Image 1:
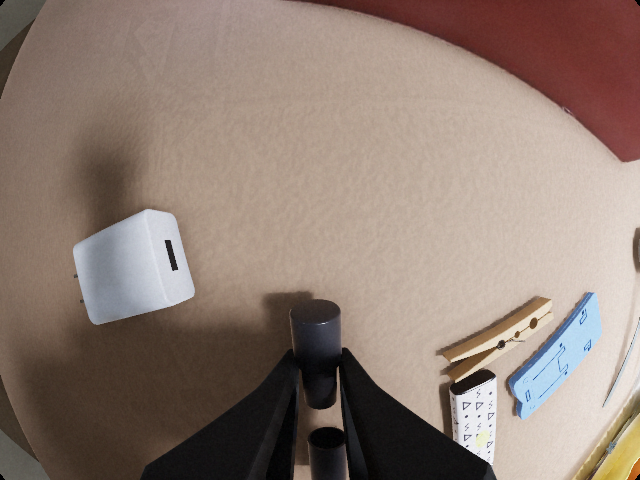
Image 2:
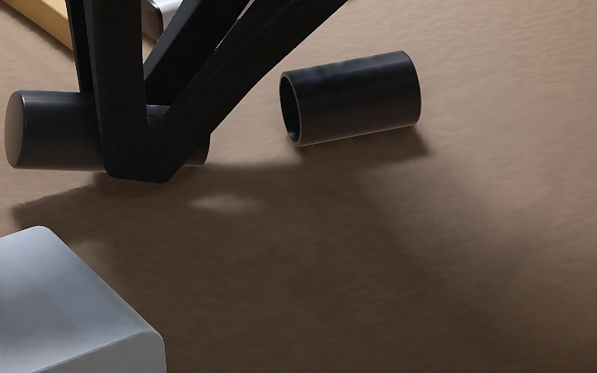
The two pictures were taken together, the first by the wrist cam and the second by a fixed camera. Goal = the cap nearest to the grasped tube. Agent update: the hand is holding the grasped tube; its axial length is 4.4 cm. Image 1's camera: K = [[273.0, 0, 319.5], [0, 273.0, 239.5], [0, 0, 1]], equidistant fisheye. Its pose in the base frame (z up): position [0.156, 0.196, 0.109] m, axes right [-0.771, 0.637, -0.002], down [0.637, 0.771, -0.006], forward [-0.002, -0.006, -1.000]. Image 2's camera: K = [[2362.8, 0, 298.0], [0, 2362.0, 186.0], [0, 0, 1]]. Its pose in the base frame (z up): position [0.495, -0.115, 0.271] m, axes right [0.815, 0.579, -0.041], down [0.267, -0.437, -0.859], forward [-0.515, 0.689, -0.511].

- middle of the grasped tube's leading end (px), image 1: [320, 397]
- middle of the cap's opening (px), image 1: [327, 437]
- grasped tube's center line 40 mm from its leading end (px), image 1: [315, 319]
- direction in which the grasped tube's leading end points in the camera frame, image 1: [0.04, 0.97, 0.24]
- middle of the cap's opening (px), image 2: [289, 109]
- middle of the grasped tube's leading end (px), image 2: [200, 136]
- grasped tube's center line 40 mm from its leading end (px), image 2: [29, 129]
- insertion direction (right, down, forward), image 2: [0.95, -0.19, 0.24]
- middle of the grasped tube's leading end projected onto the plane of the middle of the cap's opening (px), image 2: [292, 119]
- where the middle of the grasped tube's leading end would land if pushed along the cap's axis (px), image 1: [322, 435]

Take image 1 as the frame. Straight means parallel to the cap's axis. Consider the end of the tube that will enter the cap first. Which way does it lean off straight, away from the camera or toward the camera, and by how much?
Away from the camera, 14°

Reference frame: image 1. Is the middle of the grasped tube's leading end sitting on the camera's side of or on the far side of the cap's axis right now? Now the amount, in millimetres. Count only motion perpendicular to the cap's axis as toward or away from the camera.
far side, 1.6 mm

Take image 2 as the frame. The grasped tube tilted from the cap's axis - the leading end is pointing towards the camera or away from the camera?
away

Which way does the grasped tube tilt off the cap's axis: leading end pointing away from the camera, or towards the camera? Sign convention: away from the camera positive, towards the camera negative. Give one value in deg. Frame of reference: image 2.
8

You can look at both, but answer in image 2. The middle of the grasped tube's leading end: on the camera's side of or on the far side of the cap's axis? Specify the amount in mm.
camera's side, 1.0 mm

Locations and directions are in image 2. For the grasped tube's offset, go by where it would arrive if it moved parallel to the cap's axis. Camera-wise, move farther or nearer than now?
Farther
